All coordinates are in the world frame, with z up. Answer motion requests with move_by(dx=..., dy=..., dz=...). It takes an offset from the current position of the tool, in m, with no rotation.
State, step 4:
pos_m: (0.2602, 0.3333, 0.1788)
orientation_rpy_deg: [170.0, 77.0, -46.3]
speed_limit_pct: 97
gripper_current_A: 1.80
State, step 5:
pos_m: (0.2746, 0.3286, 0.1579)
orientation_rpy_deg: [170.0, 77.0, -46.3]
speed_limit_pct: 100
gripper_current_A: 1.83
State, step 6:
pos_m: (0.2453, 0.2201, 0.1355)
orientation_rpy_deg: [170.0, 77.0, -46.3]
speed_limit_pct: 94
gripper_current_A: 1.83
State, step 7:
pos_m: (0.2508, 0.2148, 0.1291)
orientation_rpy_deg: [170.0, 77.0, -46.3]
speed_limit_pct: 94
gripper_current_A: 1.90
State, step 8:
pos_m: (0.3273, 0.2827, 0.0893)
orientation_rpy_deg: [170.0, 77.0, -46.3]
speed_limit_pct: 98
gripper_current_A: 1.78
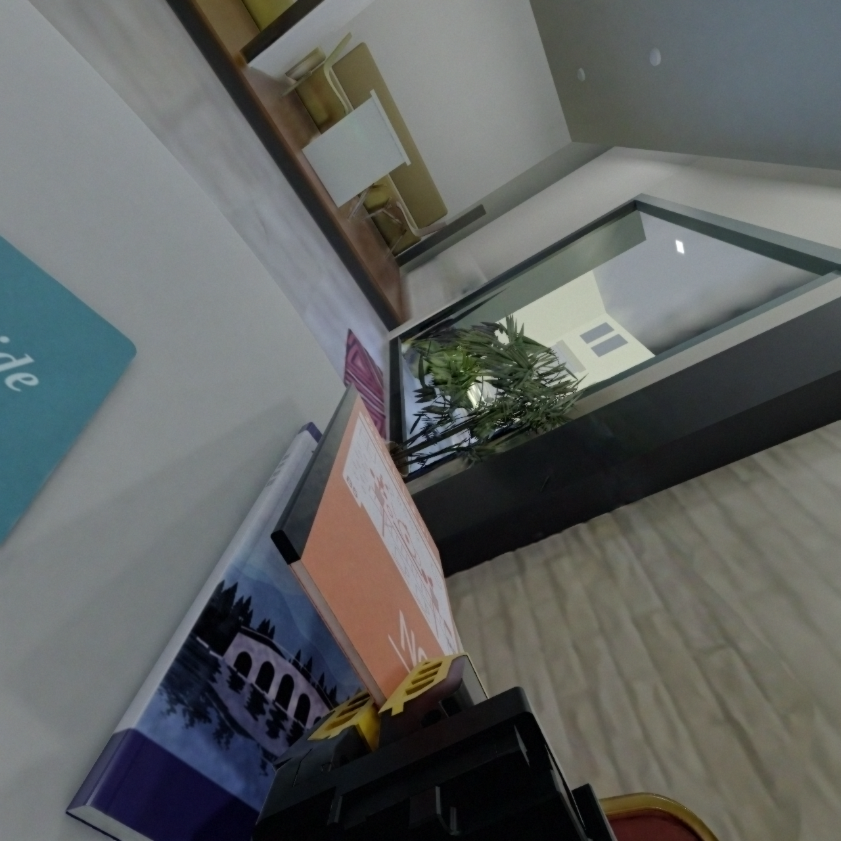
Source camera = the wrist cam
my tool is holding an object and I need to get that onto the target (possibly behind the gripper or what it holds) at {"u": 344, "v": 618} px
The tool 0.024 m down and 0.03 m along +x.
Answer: move_by(dx=0.0300, dy=0.0000, dz=-0.0240)
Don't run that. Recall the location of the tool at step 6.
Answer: (0.2453, 0.2201, 0.1355)
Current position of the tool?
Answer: (0.3273, 0.2827, 0.0893)
